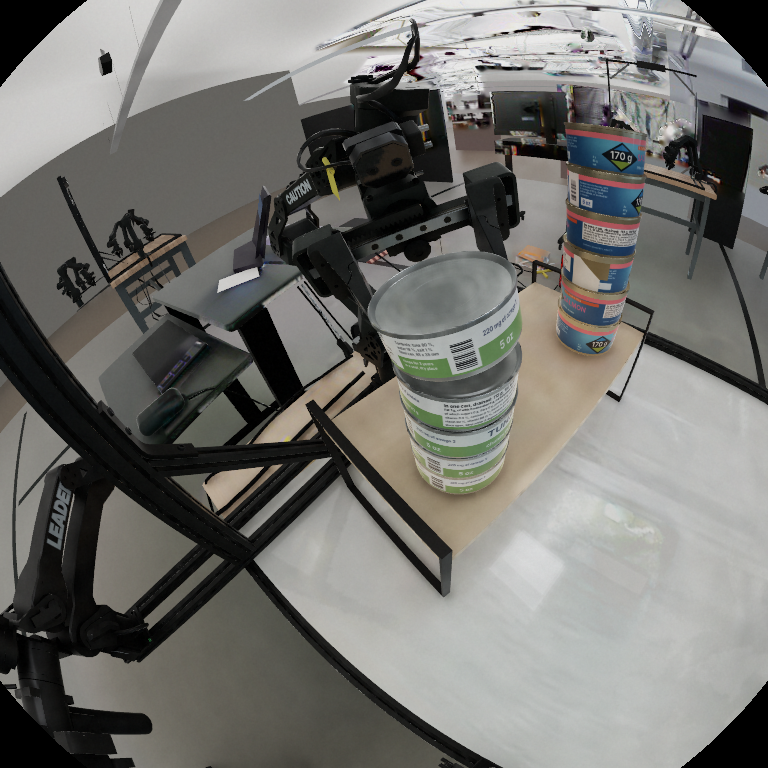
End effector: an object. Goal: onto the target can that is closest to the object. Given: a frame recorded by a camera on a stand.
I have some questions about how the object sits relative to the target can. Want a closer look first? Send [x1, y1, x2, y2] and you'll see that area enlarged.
[260, 200, 530, 470]
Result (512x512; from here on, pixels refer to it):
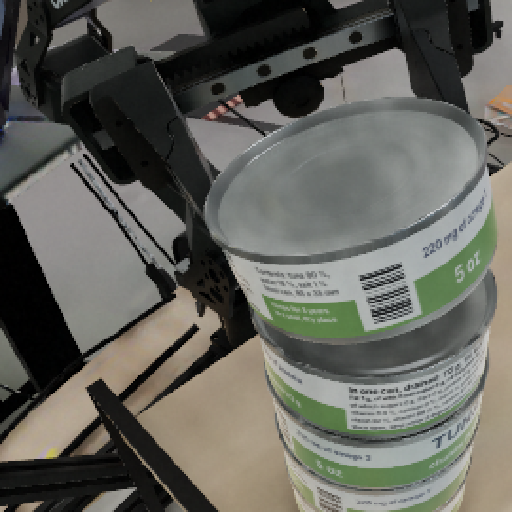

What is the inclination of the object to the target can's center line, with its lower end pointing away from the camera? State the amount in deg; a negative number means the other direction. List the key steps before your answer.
Lower end at (370, 255)
30 mm back along its center line: (344, 177)
If it were straight, that would be at (364, 174)
The difference has a component of 0.7 px away from the camera
At about 1.72 px/mm, that's 0.7 / 1.72 = 0.4 mm
Its tail end leans asin(0.4 / 30) = 1° that way, so its lower end points toward the camera
=> -1

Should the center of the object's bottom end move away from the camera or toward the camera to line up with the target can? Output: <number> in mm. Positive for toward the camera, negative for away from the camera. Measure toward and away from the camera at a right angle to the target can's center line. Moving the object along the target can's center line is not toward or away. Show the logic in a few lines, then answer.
Lower end at (370, 255), target can at (372, 284)
Gap along the axis ≈ 15.8 mm
Pushed straight on, it lands at (372, 292)
Its miss has a component of 8.5 px toward the camera
Scale that way ≈ 1.93 px/mm
Offset = 8.5 / 1.93 = 4.4 mm
=> -4.4
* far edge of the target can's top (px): (367, 213)
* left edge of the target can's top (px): (248, 291)
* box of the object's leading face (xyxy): [252, 186, 495, 348]
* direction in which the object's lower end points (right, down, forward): [0.37, 0.68, 0.63]
